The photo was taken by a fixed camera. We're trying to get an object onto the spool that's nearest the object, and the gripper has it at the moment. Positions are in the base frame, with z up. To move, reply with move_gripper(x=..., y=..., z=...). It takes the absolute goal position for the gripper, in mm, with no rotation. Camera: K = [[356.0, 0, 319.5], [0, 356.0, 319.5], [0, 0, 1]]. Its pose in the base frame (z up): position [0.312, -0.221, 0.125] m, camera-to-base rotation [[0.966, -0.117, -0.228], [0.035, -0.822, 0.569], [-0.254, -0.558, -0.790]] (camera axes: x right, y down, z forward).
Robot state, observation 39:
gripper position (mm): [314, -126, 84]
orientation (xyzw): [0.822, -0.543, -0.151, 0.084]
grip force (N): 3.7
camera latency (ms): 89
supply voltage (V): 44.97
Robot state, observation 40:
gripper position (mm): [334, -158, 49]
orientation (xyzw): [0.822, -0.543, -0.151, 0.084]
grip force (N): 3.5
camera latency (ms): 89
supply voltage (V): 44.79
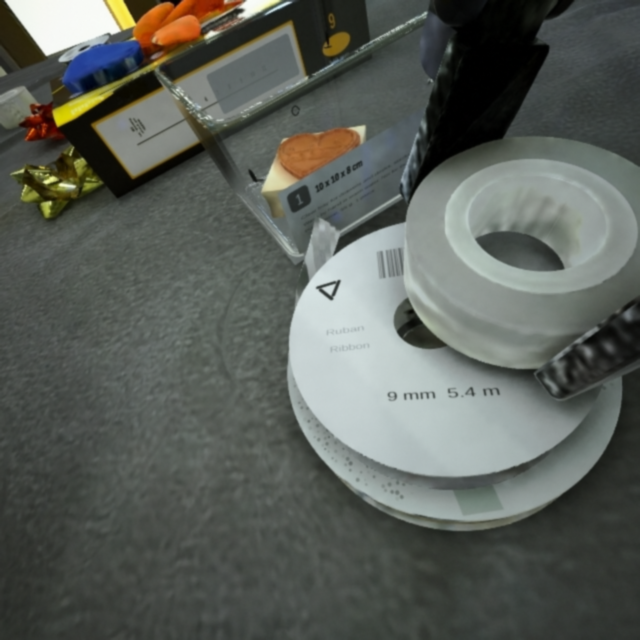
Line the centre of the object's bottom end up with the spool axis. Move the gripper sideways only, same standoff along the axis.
move_gripper(x=313, y=-166, z=49)

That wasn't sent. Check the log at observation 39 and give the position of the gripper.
[314, -126, 84]
